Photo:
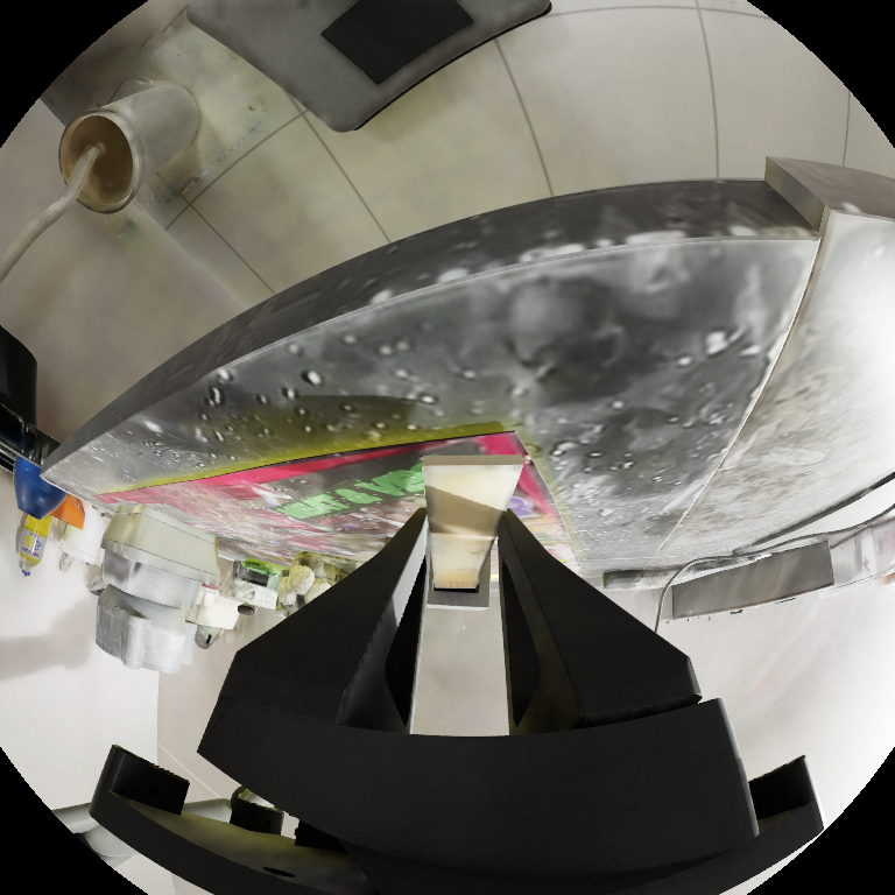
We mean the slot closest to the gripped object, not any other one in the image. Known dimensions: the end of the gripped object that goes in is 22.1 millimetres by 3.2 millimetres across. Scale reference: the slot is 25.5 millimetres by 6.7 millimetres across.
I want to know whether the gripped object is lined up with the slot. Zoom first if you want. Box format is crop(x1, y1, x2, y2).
crop(400, 500, 520, 620)
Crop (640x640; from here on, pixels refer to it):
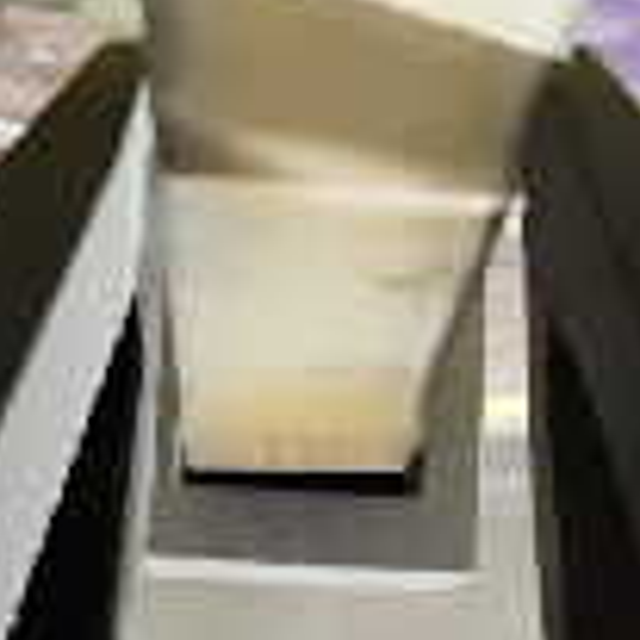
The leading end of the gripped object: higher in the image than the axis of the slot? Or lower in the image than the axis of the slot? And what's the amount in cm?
0.00 cm
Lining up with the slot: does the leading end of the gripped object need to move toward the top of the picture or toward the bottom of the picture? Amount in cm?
0.00 cm
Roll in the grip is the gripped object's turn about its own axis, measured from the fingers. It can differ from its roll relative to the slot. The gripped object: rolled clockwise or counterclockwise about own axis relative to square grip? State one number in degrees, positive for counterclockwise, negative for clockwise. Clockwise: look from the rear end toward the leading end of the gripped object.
0
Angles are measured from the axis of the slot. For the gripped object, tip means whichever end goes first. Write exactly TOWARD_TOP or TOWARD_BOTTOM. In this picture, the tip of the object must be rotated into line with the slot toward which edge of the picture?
TOWARD_TOP
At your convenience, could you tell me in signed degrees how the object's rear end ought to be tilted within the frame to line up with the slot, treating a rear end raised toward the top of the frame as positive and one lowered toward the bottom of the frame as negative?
-6°
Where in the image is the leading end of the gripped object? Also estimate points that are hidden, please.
[296, 457]
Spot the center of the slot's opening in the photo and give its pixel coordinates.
[298, 459]
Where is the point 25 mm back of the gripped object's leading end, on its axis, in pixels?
[302, 400]
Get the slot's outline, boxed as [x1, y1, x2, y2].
[171, 420, 424, 497]
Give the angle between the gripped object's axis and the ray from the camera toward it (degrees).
12
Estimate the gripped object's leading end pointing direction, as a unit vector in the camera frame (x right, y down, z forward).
[0.00, 0.55, 0.84]
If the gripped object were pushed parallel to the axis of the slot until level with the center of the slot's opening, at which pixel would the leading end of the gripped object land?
[295, 459]
